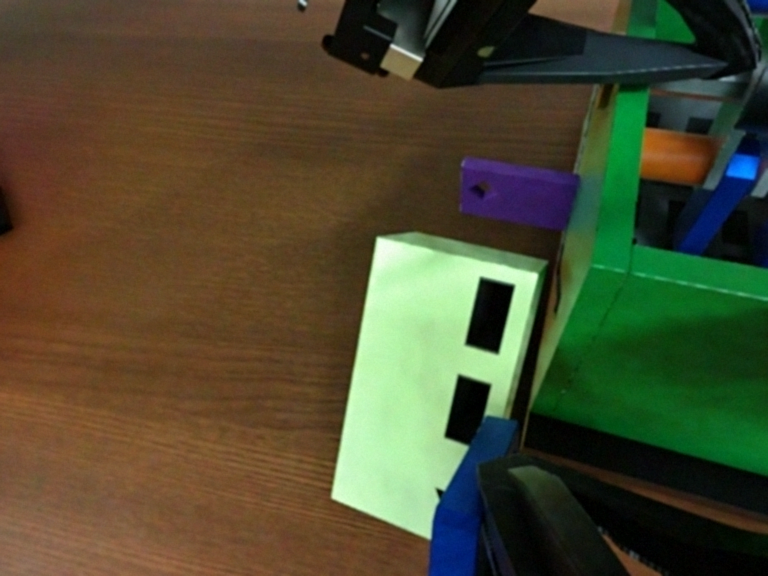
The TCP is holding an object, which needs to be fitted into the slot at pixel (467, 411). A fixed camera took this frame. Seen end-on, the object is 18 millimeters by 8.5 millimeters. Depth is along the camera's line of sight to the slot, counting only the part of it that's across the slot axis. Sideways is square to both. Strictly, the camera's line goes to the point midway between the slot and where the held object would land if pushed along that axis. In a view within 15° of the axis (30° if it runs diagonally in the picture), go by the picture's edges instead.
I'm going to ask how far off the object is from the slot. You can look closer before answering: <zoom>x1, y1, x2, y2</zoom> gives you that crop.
<zoom>310, 256, 630, 576</zoom>
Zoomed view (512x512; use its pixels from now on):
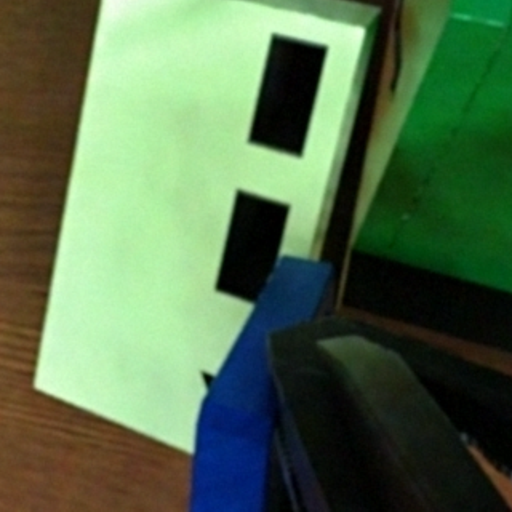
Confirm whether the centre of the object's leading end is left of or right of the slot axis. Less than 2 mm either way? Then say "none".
right
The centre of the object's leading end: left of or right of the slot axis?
right
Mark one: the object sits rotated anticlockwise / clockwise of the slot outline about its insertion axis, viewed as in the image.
anticlockwise
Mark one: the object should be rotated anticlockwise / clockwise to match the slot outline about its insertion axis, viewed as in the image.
clockwise
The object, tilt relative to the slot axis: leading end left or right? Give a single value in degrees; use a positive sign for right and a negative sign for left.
+1.1
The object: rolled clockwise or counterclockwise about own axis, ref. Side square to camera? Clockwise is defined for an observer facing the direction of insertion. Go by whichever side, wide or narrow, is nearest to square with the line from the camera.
counterclockwise
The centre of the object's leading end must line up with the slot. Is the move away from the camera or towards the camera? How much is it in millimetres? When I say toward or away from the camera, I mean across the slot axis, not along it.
towards, 0.9 mm
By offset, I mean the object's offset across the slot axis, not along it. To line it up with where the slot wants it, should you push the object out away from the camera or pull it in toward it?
Pull in
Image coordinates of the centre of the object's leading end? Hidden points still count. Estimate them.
(307, 299)
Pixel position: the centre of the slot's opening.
(251, 248)
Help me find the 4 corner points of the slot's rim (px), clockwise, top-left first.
(237, 192), (288, 208), (265, 304), (216, 287)
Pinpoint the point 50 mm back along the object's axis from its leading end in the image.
(230, 484)
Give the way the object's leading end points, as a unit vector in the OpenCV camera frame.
[0.38, -0.14, 0.91]
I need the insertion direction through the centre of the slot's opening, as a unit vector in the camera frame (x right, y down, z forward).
[0.36, -0.14, 0.92]
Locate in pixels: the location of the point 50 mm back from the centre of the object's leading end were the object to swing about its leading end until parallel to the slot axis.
(240, 483)
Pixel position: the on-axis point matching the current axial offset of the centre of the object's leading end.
(244, 260)
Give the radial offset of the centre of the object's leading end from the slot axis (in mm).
12.1 mm
